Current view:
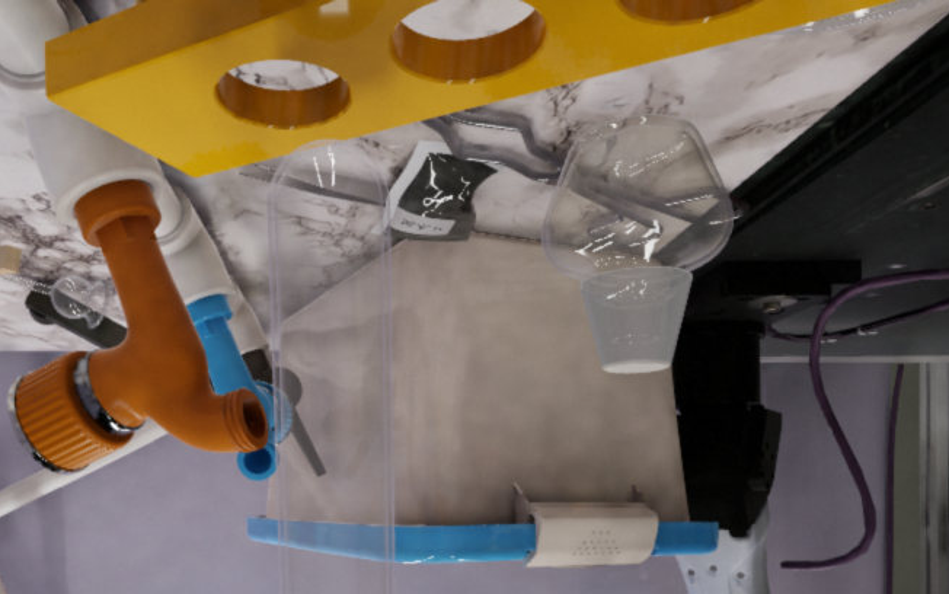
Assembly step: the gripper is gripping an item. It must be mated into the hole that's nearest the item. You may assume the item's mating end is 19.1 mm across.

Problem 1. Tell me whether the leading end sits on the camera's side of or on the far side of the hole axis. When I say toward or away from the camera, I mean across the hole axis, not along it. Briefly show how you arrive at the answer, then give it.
Leading end at (327, 141), hole at (283, 97)
Gap along the axis ≈ 9.6 mm
Pushed straight in, it lands at (327, 81)
Its miss has a component of 16.6 px towards the camera
Scale that way ≈ 3.14 px/mm
Offset = 16.6 / 3.14 = 5.3 mm
Answer: camera's side

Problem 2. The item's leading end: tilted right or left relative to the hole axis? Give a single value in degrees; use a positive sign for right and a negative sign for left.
-2

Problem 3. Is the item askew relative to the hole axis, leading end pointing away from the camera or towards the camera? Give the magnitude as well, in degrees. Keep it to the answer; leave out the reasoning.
11° towards

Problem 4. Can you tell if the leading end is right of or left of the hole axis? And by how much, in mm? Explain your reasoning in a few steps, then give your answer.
Leading end at (327, 141), hole at (283, 97)
Gap along the axis ≈ 9.6 mm
Pushed straight in, it lands at (327, 81)
Its miss has a component of 43.8 px right
Scale that way ≈ 6.2 px/mm
Offset = 43.8 / 6.2 = 7.1 mm
Answer: 7.1 mm right
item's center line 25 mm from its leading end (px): (331, 302)
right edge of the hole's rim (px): (350, 98)
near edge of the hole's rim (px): (281, 60)
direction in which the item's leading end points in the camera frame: [-0.02, -0.99, -0.14]
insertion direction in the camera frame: [0.00, -1.00, 0.05]
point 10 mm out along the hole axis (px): (283, 156)
